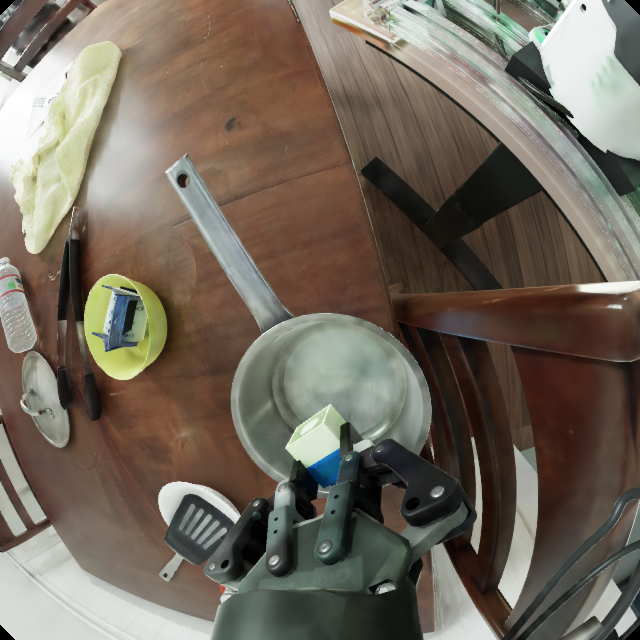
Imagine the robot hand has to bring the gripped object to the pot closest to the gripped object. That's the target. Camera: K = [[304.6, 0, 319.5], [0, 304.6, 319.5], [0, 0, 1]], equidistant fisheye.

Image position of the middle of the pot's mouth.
(326, 417)
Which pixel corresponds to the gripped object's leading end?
(330, 435)
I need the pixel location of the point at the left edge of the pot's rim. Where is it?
(236, 383)
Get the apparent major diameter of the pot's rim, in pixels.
194
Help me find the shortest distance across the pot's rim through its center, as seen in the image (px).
175
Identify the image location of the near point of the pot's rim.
(358, 322)
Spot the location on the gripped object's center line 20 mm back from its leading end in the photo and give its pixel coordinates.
(326, 448)
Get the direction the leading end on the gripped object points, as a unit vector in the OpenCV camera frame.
[0.16, -0.10, 0.98]
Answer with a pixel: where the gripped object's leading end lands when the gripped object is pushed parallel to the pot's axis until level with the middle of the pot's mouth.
(332, 429)
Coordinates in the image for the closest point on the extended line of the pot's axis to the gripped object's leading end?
(324, 423)
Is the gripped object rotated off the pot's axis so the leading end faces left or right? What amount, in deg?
0.8 deg left
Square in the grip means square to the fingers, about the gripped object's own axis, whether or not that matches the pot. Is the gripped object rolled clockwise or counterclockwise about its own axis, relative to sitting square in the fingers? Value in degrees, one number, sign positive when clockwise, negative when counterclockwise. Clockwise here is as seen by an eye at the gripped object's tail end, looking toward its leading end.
-6.2
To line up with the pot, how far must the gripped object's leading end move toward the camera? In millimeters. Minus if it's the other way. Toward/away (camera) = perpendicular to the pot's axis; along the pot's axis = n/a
7.7
